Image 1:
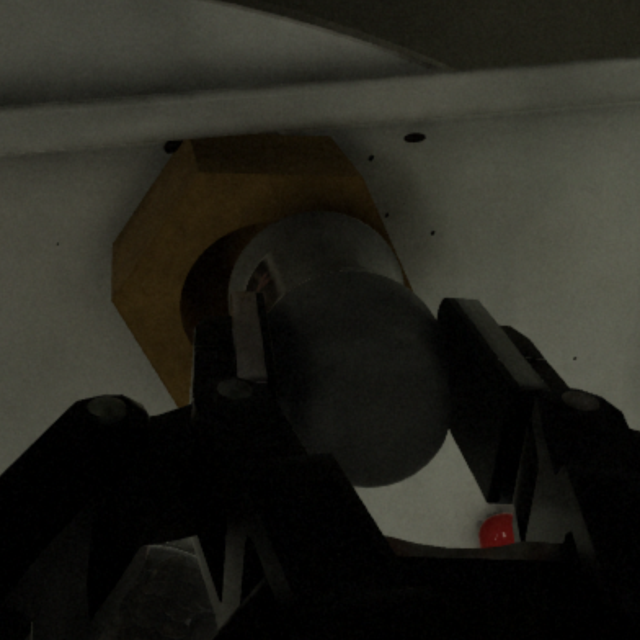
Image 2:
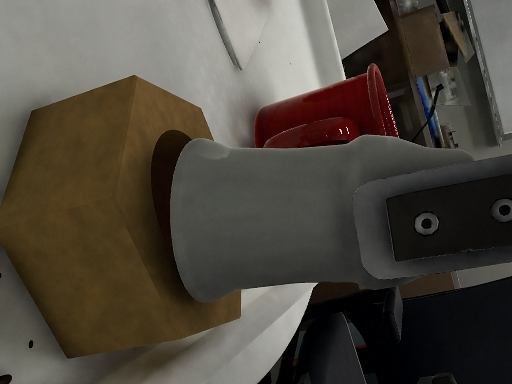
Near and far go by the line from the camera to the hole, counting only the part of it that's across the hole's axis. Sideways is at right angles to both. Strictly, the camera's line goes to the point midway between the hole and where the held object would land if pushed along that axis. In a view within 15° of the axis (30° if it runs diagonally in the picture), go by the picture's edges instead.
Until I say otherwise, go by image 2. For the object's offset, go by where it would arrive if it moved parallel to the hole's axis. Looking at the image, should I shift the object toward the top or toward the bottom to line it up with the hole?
Shift it toward the top of the image.

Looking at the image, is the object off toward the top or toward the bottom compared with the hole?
It's off toward the bottom of the image.

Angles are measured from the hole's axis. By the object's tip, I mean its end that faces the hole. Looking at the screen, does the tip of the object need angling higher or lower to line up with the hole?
Lower

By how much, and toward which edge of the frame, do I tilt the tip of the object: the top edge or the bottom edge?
10.5° toward the bottom edge

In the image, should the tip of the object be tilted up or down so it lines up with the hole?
down

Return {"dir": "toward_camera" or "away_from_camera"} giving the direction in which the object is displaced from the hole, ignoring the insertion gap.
{"dir": "toward_camera"}

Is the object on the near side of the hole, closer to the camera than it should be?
Yes

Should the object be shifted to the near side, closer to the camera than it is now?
No

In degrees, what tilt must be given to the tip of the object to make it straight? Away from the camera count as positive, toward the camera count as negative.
+3.8°

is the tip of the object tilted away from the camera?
no

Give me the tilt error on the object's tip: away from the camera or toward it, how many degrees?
Toward the camera, 3.8°
